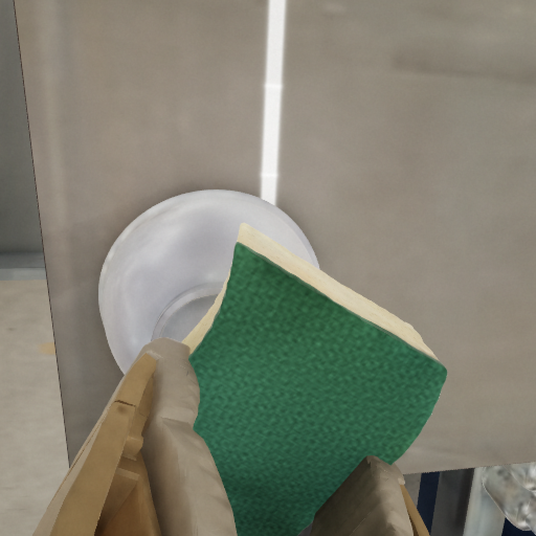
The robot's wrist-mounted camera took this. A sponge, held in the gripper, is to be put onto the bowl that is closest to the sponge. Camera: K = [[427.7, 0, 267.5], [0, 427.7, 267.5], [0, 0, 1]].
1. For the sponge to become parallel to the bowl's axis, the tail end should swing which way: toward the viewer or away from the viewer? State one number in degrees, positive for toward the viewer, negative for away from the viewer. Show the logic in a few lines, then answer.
If it were straight, the sponge would be seen about 32° from end-on
It's seen about 36° from end-on
Its tail end leans 36 - 32 = 4° away from the viewer, so its leading end points toward the viewer
=> 4
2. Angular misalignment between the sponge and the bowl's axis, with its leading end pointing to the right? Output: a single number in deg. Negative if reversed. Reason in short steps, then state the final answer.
Leading end at (254, 395)
20 mm back along its center line: (252, 433)
If it were straight, that would be at (261, 428)
The difference has a component of 9.5 px to the left
At about 3.12 px/mm, that's 9.5 / 3.12 = 3.0 mm
Its tail end leans asin(3.0 / 20) = 9° that way, so its leading end points to the right
=> 9
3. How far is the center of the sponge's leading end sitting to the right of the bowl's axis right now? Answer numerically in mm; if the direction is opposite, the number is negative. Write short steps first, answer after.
Leading end at (254, 395), bowl at (219, 351)
Gap along the axis ≈ 31.3 mm
Pushed straight on, it lands at (246, 357)
Its miss has a component of 26.4 px to the right
Scale that way ≈ 2.32 px/mm
Offset = 26.4 / 2.32 = 11.4 mm
=> 11.4
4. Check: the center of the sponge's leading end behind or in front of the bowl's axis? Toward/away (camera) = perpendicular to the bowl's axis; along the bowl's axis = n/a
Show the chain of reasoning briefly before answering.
Leading end at (254, 395), bowl at (219, 351)
Gap along the axis ≈ 31.3 mm
Pushed straight on, it lands at (246, 357)
Its miss has a component of 9.6 px away from the viewer
Scale that way ≈ 2.11 px/mm
Offset = 9.6 / 2.11 = 4.5 mm
=> behind
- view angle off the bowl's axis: 26°
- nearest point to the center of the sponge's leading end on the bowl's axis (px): (222, 389)
